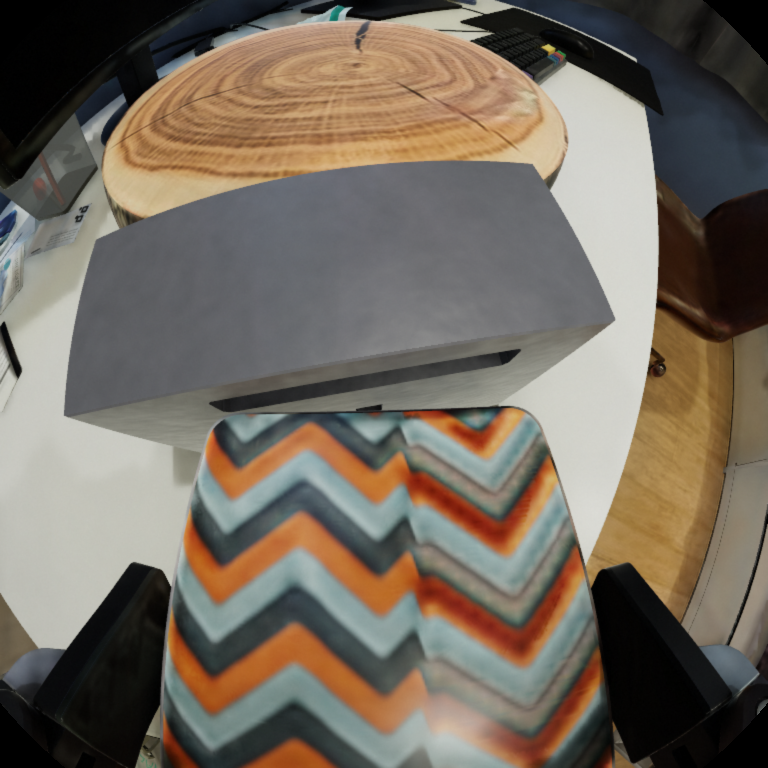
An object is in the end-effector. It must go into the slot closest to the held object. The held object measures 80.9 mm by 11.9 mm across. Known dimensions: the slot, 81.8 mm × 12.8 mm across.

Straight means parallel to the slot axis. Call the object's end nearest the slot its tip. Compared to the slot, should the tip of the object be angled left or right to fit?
Left.
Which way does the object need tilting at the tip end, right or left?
Left
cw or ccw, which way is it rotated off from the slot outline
cw
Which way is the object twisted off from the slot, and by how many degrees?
Clockwise, 2°
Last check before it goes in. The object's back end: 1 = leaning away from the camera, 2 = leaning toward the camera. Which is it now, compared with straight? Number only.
2
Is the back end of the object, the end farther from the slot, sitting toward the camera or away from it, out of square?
Toward the camera
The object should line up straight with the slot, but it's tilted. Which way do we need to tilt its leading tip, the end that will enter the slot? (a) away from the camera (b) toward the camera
b
